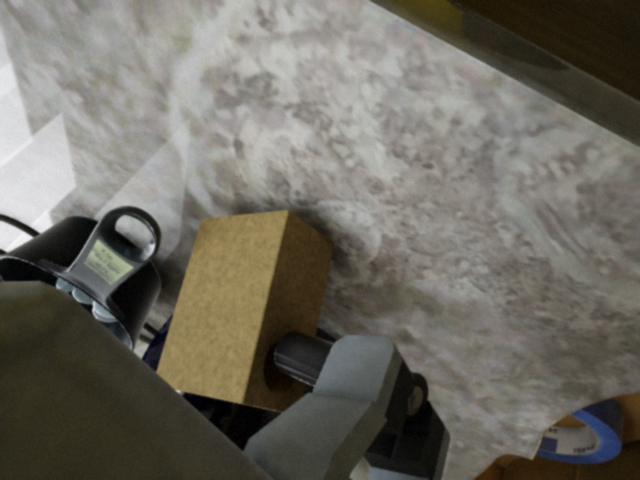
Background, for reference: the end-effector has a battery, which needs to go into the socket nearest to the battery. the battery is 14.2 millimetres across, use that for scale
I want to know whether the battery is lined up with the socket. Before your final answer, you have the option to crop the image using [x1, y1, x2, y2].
[170, 240, 340, 410]
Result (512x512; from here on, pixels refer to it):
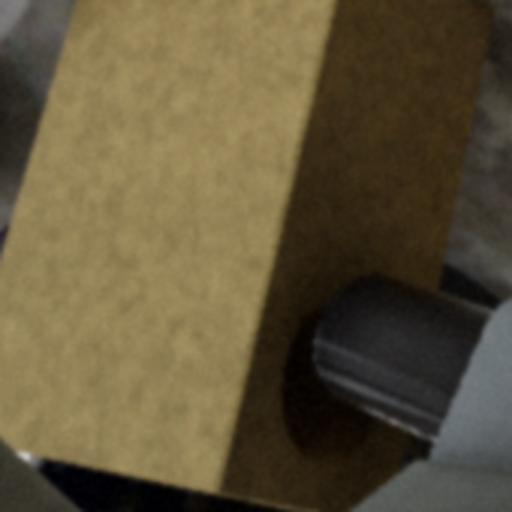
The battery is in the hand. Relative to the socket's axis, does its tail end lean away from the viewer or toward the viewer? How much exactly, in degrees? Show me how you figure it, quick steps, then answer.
If it were straight, the battery would be seen about 50° from end-on
It's seen about 44° from end-on
Its tail end leans 50 - 44 = 6° toward the viewer, so its leading end points away from the viewer
Answer: Toward, 6°
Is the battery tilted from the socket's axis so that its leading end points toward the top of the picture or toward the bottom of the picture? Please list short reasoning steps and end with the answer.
Leading end at (361, 334)
10 mm back along its center line: (423, 359)
If it were straight, that would be at (433, 343)
The difference has a component of 17.8 px toward the bottom of the picture
At about 9.82 px/mm, that's 17.8 / 9.82 = 1.8 mm
Its tail end leans asin(1.8 / 10) = 10° that way, so its leading end points toward the top of the picture
Answer: Up
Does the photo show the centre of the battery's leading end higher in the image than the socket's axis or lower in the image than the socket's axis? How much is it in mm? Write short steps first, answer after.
Leading end at (361, 334), socket at (336, 381)
Gap along the axis ≈ 2.1 mm
Pushed straight in, it lands at (346, 332)
Its miss has a component of 49.3 px toward the top of the picture
Scale that way ≈ 9.43 px/mm
Offset = 49.3 / 9.43 = 5.2 mm
Answer: Higher, 5.2 mm
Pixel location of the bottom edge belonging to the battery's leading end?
(343, 399)
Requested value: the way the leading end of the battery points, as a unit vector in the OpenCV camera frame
[-0.69, -0.10, 0.72]
